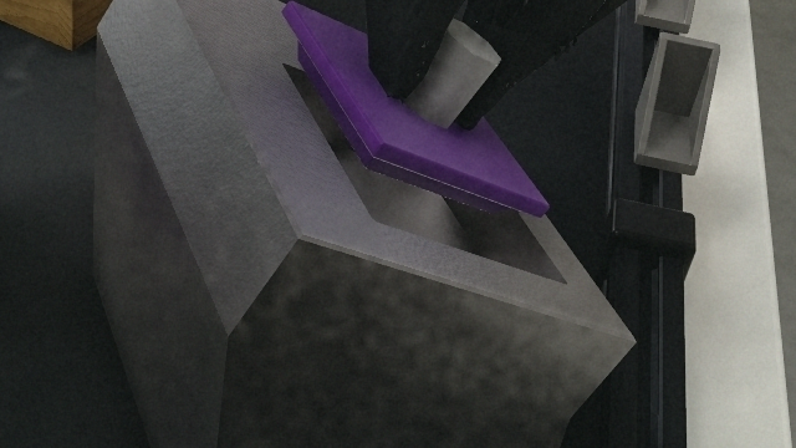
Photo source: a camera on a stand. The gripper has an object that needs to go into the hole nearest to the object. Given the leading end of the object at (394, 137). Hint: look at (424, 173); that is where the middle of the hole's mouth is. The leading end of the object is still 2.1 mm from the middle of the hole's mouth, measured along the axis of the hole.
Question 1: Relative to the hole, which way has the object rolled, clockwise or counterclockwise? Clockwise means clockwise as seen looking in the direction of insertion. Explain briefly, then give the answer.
Across its leading end, its midline runs from (327, 111) to (455, 161)
Matched to the hole, that would run from (325, 108) to (457, 164)
So it's rolled about 3° counterclockwise
Answer: Counterclockwise
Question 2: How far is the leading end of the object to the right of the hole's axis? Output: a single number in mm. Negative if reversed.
-10.0
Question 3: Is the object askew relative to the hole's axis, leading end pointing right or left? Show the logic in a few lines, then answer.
Leading end at (394, 137)
20 mm back along its center line: (448, 67)
If it were straight, that would be at (445, 66)
The difference has a component of 2.9 px right
At about 4.65 px/mm, that's 2.9 / 4.65 = 0.6 mm
Its back end leans asin(0.6 / 20) = 2° that way, so its leading end points left
Answer: Left
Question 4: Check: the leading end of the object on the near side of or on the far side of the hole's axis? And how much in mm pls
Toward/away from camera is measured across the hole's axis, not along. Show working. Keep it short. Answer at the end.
Leading end at (394, 137), hole at (424, 173)
Gap along the axis ≈ 2.1 mm
Pushed straight in, it lands at (389, 144)
Its miss has a component of 2.1 px to the far side
Scale that way ≈ 1.5 px/mm
Offset = 2.1 / 1.5 = 1.4 mm
Answer: Far side, 1.4 mm
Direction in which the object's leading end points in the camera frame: [-0.58, 0.73, 0.36]
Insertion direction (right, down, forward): [-0.56, 0.74, 0.37]
